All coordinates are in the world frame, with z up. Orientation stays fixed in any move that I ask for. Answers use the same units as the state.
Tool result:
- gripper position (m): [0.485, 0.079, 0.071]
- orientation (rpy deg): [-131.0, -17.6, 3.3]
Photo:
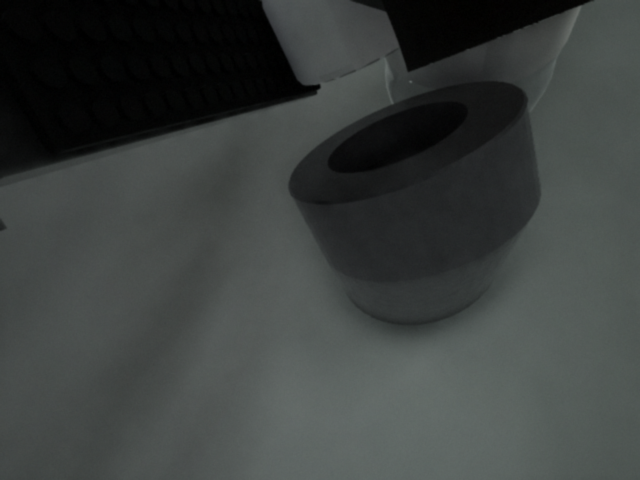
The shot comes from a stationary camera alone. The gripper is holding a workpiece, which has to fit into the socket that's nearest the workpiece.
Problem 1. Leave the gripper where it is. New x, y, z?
[0.485, 0.079, 0.071]
